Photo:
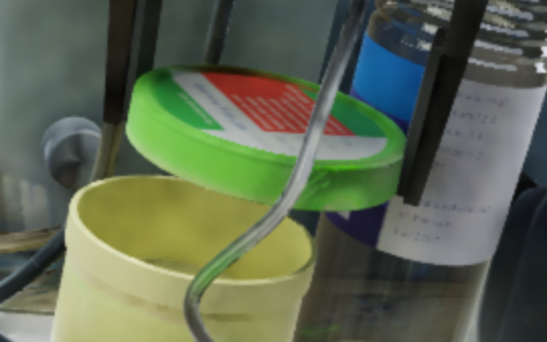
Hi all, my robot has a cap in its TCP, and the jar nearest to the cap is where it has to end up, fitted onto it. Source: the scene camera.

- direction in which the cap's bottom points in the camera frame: [-0.25, 0.88, 0.40]
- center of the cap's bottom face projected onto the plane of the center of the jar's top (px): (247, 233)
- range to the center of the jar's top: 35.0 cm

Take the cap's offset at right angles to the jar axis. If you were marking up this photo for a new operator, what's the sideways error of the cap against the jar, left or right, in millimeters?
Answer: Right, 13.3 mm

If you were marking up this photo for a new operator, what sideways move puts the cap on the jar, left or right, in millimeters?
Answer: Left, 13.3 mm

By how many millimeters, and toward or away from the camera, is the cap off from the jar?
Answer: 2.3 mm away from the camera.
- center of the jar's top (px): (196, 225)
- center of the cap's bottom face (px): (265, 154)

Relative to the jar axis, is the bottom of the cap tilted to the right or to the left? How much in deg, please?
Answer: 1° right

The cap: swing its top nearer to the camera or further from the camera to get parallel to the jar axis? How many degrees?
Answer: 0°

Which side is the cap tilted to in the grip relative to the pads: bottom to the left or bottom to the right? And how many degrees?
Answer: 0°
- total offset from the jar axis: 13.5 mm
